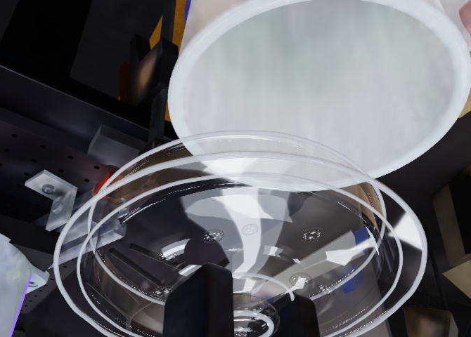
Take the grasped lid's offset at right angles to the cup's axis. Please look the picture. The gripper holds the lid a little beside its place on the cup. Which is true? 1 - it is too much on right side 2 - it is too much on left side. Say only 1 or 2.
2

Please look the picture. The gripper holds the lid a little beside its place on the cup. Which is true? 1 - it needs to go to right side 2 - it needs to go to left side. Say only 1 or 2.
1

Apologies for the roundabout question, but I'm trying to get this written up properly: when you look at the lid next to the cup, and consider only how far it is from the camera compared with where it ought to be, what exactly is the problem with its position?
It's too far from the camera

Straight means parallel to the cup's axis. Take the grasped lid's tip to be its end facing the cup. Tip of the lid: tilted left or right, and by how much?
Left by 4°

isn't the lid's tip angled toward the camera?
no
